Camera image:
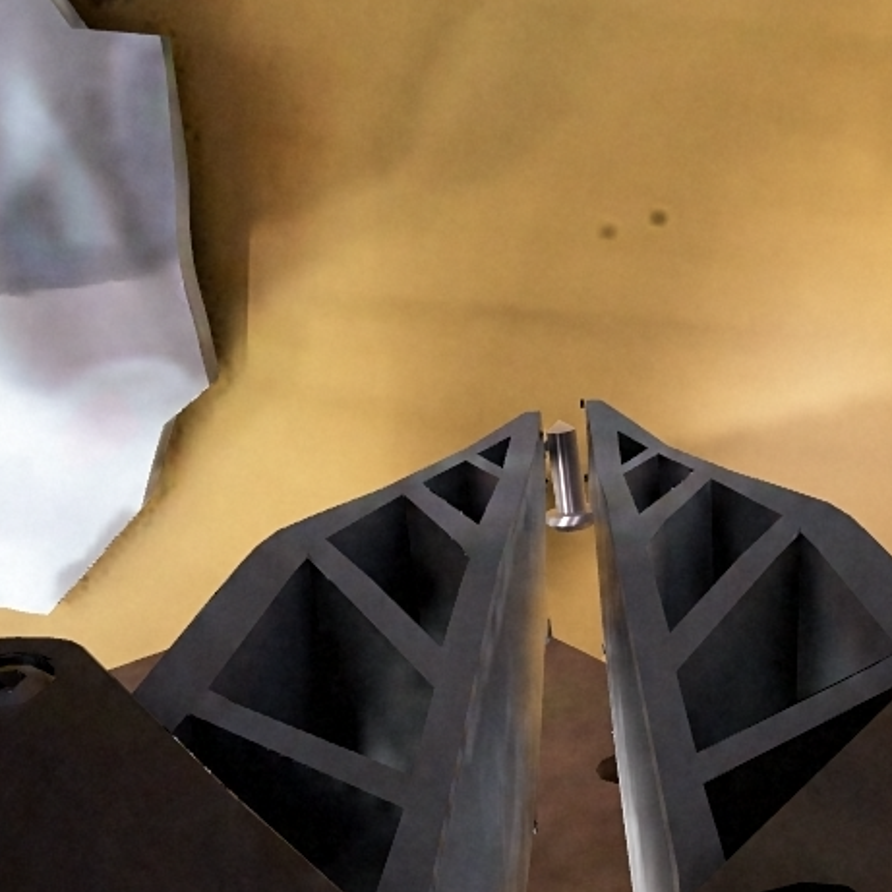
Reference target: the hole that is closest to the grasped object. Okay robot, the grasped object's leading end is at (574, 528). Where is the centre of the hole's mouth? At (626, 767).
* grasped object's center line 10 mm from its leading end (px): (559, 424)
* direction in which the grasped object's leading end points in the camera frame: [0.14, 0.98, 0.15]
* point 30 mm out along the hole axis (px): (588, 488)
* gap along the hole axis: 28 mm
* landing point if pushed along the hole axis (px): (611, 790)
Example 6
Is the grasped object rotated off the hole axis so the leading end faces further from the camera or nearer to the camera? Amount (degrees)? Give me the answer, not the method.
6 degrees nearer
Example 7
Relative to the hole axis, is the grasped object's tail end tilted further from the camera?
yes
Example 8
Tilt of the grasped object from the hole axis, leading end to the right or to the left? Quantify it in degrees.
0 degrees
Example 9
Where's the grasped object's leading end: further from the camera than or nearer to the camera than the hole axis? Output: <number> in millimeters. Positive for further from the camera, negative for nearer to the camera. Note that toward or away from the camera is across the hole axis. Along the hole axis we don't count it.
-4
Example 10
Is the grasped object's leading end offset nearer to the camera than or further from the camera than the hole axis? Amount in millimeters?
4 mm nearer
